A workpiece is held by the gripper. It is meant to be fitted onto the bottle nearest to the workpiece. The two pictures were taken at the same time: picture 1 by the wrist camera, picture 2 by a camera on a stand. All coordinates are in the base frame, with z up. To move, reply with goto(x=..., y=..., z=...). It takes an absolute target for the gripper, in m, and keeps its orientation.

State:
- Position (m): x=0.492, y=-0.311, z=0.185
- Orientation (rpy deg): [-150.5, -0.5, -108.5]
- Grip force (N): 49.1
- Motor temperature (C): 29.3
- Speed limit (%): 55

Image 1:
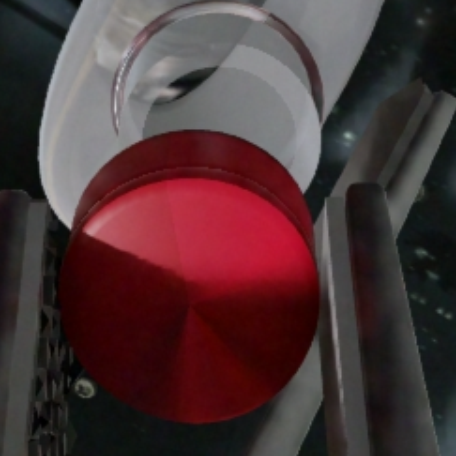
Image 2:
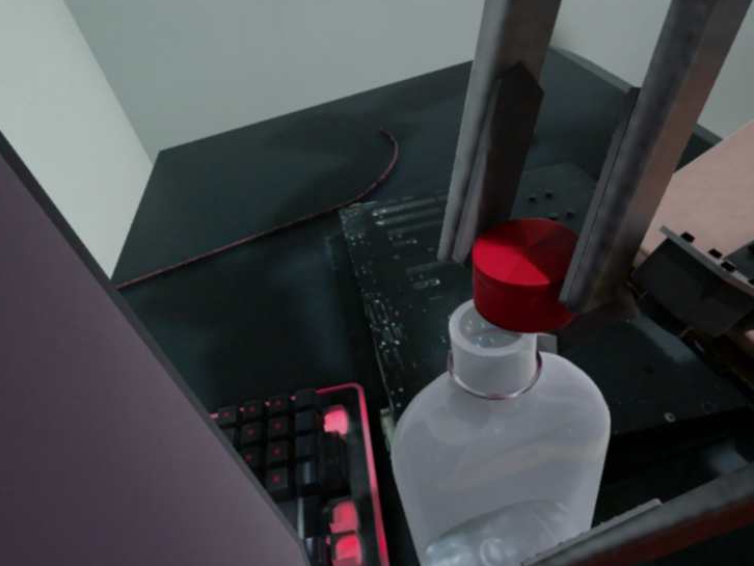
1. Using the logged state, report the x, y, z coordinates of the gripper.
x=0.492, y=-0.311, z=0.185
